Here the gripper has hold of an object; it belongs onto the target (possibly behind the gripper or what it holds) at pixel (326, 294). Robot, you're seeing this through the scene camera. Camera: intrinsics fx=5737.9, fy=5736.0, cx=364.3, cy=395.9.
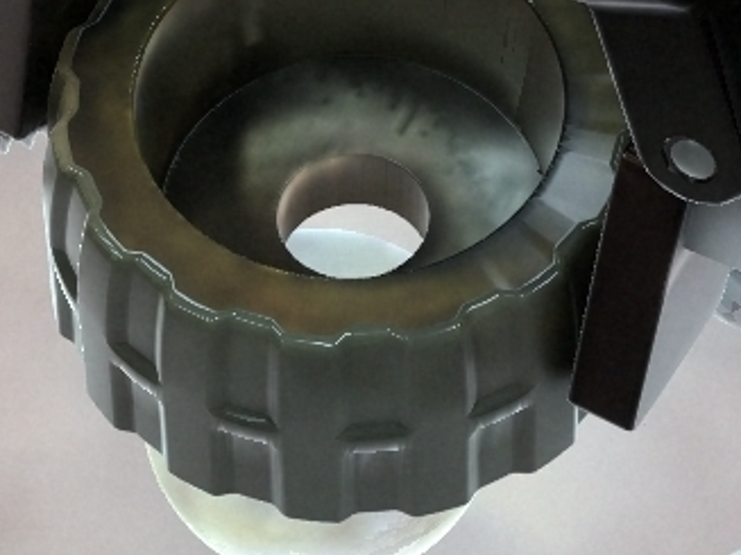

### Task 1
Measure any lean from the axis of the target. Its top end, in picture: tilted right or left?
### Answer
left
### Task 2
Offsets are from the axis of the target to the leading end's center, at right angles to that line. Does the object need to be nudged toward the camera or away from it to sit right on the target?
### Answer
Toward it
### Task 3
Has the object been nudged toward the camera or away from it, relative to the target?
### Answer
Away from it
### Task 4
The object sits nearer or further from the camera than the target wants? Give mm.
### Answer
Further, 0.6 mm.
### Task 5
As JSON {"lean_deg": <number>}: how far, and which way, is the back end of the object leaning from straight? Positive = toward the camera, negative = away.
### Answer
{"lean_deg": 6}
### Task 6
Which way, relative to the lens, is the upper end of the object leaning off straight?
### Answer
Toward the lens
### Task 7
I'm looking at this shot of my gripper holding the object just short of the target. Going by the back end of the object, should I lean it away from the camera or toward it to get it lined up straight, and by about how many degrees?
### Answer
Away from the camera, 6°
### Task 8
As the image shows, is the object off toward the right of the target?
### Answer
Yes
